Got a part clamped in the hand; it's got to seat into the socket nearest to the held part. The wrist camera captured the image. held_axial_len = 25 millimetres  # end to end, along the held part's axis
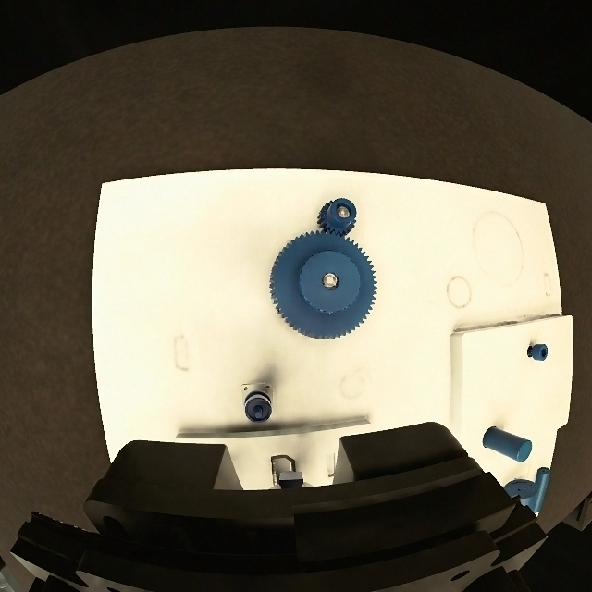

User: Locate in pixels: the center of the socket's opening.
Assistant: [283, 471]
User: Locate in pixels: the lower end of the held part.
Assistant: [291, 484]
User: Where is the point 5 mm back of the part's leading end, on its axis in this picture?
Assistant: [291, 487]
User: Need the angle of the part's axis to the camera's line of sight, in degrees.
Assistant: 17
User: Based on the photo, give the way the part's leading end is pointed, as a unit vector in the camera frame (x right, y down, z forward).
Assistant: [-0.03, 0.33, 0.94]
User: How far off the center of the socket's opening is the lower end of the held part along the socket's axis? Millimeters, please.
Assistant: 7.7 mm
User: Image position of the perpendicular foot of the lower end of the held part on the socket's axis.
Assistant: [285, 477]
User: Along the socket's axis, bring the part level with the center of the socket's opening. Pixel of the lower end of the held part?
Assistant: [289, 478]
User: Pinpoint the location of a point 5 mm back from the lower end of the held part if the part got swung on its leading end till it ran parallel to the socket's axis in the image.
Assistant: [292, 488]
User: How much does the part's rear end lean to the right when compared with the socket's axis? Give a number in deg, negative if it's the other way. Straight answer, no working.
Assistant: -3
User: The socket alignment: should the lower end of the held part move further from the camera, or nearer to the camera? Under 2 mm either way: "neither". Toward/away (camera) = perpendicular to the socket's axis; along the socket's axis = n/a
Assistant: Nearer
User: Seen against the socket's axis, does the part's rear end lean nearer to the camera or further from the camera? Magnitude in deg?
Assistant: 15 deg nearer
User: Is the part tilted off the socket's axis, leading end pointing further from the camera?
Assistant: Yes
